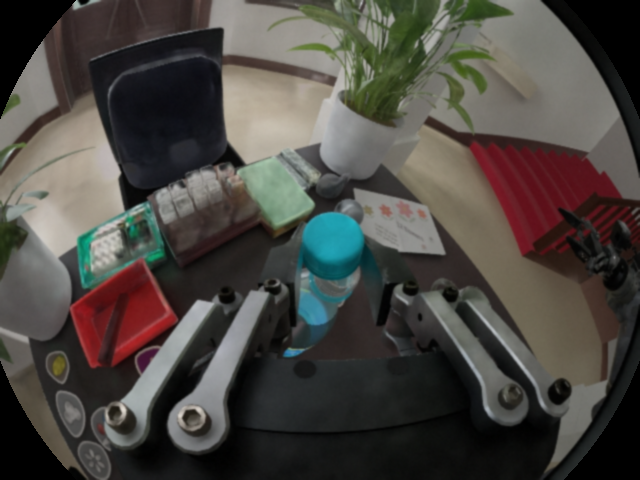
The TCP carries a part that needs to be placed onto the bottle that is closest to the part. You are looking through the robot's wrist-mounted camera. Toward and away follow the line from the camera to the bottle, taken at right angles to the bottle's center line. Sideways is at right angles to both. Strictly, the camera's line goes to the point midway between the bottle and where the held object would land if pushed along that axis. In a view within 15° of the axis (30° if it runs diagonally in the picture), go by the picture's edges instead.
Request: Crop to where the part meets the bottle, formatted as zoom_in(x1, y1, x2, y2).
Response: zoom_in(270, 200, 400, 330)
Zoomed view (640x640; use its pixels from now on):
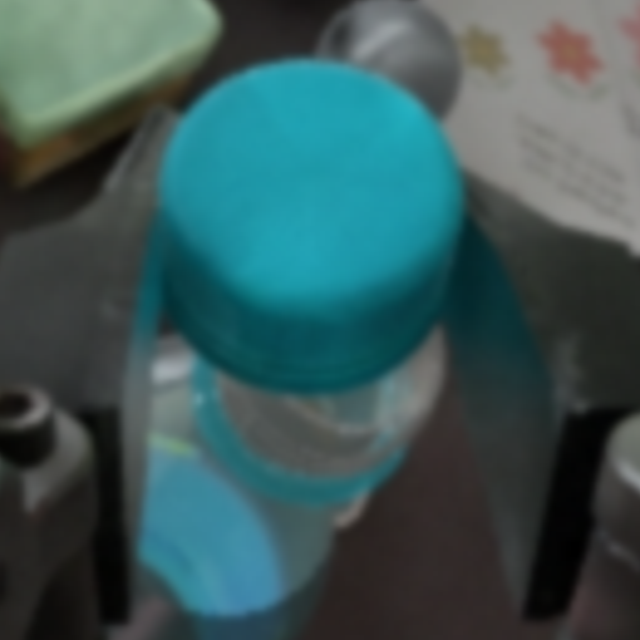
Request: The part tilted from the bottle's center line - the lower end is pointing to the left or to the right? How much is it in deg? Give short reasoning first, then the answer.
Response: Lower end at [302, 260]
10 mm back along its center line: [309, 213]
If it were straight, that would be at [333, 215]
The difference has a component of 20.0 px to the left
At about 9.88 px/mm, that's 20.0 / 9.88 = 2.0 mm
Its tail end leans asin(2.0 / 10) = 12° that way, so its lower end points to the right
Final answer: right, 12 degrees
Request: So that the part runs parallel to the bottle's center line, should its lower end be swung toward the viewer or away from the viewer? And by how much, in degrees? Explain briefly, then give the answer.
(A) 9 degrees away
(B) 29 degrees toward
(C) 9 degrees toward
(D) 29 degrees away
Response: Lower end at [302, 260]
10 mm back along its center line: [309, 213]
If it were straight, that would be at [333, 215]
The difference has a component of 11.8 px toward the viewer
At about 7.97 px/mm, that's 11.8 / 7.97 = 1.5 mm
Its tail end leans asin(1.5 / 10) = 9° that way, so its lower end points away from the viewer
Final answer: C
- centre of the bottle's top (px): [349, 341]
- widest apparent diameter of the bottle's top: 211 px
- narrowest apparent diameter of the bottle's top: 178 px
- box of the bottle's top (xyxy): [249, 248, 445, 440]
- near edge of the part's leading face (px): [218, 373]
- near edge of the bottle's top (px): [293, 417]
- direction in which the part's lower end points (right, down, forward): [-0.02, 0.52, 0.85]
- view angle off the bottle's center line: 32 degrees
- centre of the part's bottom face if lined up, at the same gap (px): [376, 310]
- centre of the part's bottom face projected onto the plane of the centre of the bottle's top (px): [279, 294]
